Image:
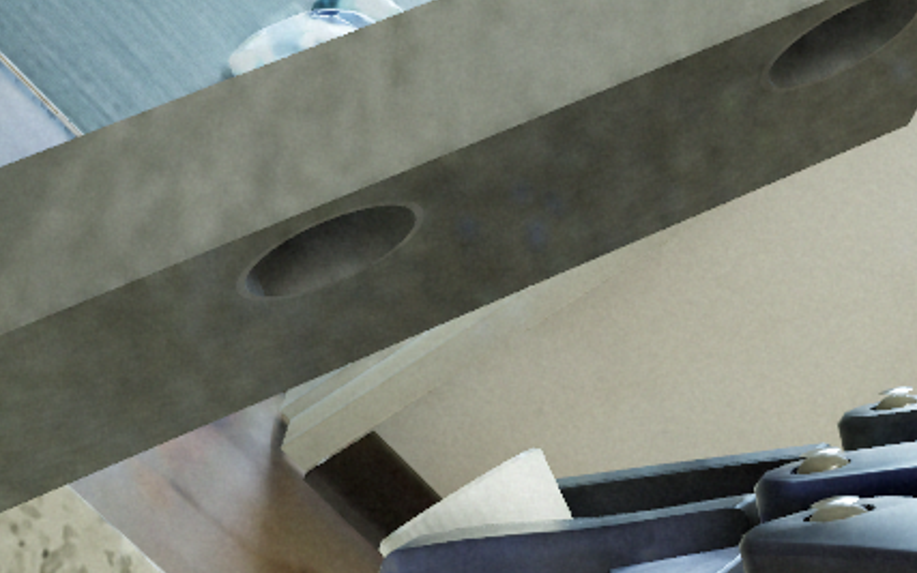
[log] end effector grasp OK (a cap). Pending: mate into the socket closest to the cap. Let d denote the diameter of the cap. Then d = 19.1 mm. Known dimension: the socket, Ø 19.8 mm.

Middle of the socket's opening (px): [331, 252]
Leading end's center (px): [458, 494]
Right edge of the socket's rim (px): [415, 215]
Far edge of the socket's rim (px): [343, 278]
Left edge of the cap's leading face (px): [376, 545]
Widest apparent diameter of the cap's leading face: 190 px
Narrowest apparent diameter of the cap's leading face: 8 px
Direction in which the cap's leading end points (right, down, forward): [-0.52, -0.83, 0.22]
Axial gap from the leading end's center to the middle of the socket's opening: 29.9 mm
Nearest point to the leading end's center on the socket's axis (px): [440, 505]
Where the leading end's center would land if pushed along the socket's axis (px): [347, 239]
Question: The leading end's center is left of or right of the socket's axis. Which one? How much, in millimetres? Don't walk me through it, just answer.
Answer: Right, 2.1 mm
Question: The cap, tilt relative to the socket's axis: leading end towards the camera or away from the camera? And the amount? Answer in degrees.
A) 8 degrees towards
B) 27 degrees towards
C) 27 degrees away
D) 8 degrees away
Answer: A
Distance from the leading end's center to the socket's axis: 2.6 mm
